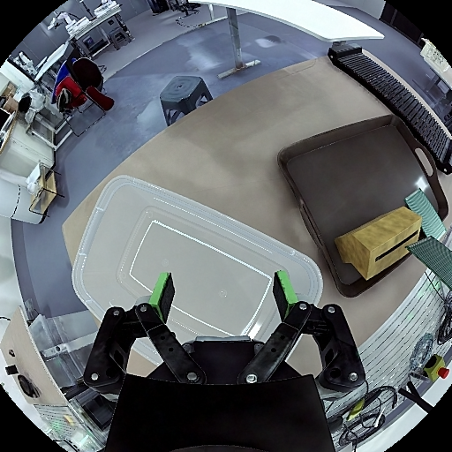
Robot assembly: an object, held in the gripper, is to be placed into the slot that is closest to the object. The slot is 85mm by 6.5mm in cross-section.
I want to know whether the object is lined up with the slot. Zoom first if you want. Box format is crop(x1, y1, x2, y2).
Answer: crop(352, 190, 452, 290)
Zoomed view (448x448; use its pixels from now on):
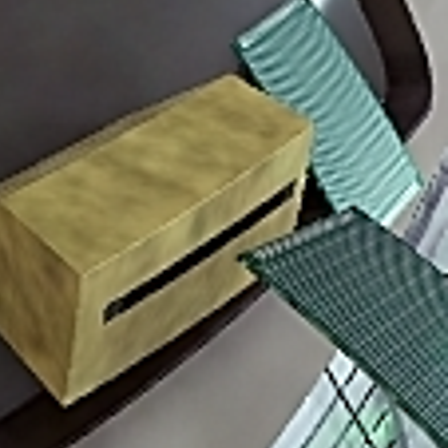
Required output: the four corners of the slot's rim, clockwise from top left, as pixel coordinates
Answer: (122, 297), (285, 187), (282, 203), (119, 313)
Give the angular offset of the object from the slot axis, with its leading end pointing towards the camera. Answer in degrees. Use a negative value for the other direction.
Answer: 1
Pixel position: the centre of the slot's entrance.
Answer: (210, 247)
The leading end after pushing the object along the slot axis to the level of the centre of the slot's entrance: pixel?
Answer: (253, 193)
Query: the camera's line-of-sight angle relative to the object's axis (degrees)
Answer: 68 degrees
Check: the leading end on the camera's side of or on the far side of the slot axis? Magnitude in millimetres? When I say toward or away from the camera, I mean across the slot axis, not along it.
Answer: Hard to tell from this view: somewhere between 5 mm to the far side and 18 mm to the far side. I'd look again from closer, or from another side.
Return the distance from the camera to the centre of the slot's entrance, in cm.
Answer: 30.5 cm
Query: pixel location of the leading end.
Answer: (301, 229)
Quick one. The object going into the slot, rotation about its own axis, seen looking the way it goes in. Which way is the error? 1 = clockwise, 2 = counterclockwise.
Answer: 1
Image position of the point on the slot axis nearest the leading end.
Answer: (257, 286)
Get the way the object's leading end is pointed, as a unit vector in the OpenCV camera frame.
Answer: [-0.08, -0.45, 0.89]
